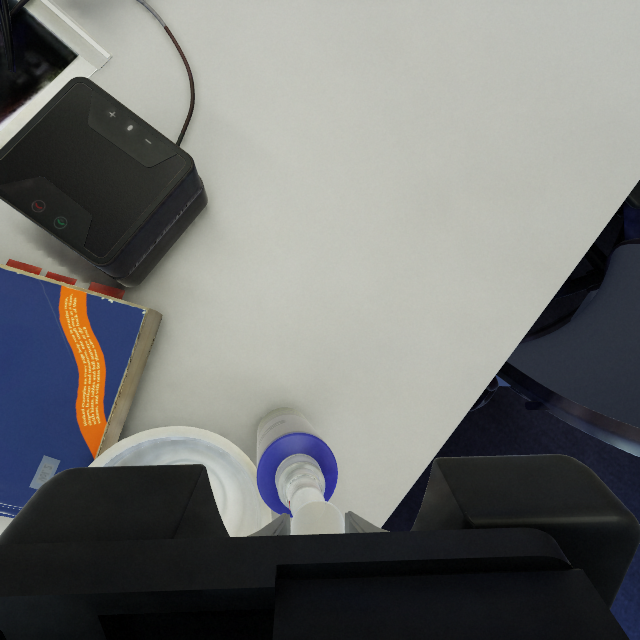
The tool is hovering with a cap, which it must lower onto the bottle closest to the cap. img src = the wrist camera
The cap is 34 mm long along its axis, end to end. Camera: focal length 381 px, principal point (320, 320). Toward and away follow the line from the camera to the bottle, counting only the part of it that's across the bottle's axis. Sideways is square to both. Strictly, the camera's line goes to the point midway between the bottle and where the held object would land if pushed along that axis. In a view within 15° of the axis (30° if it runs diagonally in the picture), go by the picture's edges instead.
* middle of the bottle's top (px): (308, 505)
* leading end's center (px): (317, 526)
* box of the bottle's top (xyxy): [290, 487, 325, 524]
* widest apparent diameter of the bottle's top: 38 px
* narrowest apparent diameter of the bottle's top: 35 px
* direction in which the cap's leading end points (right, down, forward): [-0.02, -0.02, 1.00]
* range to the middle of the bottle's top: 20.7 cm
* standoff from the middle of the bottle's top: 28.9 mm
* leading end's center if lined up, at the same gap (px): (317, 531)
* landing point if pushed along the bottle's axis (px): (308, 501)
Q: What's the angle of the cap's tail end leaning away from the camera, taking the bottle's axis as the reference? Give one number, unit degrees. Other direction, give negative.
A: +3.9
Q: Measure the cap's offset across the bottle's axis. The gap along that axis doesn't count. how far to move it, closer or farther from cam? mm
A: farther, 1.9 mm
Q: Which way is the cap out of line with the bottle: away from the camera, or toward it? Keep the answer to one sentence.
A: It is out of line toward the camera.
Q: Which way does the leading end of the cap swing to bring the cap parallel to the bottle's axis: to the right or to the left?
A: left
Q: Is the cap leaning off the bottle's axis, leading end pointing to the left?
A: no
